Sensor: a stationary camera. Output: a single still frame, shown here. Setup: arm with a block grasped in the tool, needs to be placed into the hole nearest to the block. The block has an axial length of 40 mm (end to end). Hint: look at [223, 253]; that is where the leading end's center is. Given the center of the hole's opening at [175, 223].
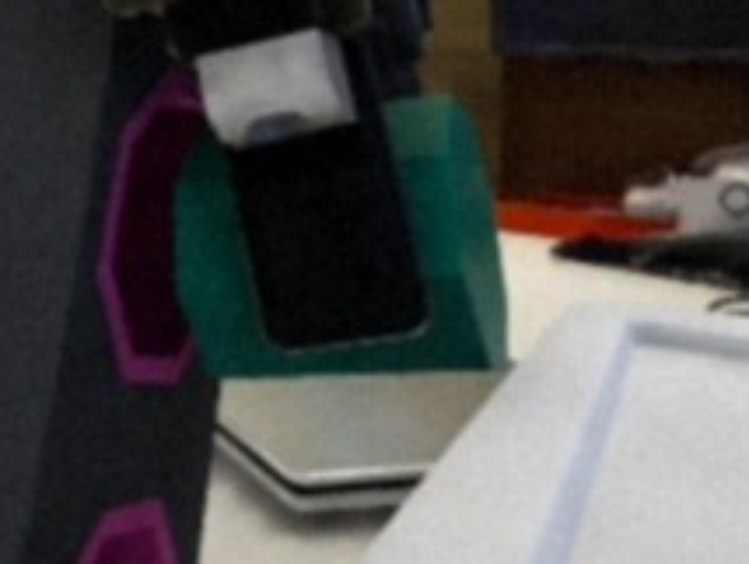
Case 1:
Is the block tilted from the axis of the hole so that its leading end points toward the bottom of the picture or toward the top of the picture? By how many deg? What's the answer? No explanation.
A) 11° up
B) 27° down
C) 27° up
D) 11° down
D
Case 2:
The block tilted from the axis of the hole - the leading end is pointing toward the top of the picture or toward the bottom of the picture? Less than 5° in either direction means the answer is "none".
Down
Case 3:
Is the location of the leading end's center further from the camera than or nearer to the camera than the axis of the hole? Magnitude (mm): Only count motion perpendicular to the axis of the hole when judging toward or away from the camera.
Further, 2.6 mm
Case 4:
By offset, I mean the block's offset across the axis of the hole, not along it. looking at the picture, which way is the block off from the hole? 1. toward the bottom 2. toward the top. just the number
1
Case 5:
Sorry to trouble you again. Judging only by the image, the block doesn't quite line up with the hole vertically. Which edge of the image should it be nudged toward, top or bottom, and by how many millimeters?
Top, 3.6 mm
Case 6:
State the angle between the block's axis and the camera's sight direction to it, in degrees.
68°
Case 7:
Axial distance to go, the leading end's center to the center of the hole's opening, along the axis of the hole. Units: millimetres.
7.8 mm
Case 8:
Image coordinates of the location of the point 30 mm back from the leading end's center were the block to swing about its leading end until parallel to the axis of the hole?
[414, 279]
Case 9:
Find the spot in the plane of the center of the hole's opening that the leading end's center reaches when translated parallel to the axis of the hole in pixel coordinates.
[179, 246]
